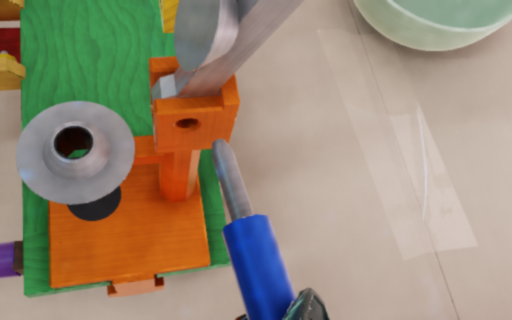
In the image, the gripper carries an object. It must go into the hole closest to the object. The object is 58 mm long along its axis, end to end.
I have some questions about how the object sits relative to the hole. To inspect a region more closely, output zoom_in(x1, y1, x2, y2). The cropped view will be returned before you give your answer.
zoom_in(130, 80, 330, 280)
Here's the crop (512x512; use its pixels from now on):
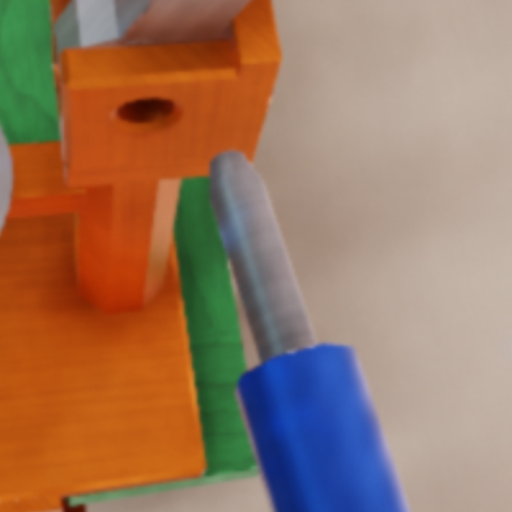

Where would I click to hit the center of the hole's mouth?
(146, 114)

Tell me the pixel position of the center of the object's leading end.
(225, 157)

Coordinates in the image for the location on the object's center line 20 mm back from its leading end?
(280, 327)

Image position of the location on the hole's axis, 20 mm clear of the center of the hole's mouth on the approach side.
(171, 284)

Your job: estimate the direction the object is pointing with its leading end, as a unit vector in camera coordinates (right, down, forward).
[-0.31, -0.88, 0.37]

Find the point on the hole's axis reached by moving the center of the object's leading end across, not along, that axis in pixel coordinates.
(155, 178)

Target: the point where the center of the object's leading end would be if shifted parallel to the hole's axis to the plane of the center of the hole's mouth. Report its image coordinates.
(215, 93)

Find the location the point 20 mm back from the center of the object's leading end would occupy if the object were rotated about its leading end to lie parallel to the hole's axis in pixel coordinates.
(255, 335)

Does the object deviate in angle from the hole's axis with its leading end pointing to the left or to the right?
left

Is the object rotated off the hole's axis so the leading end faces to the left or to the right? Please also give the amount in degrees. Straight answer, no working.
7° left

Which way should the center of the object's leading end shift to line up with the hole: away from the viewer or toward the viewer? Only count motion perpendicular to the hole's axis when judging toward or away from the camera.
away

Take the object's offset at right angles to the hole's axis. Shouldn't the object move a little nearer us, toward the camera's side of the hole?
No
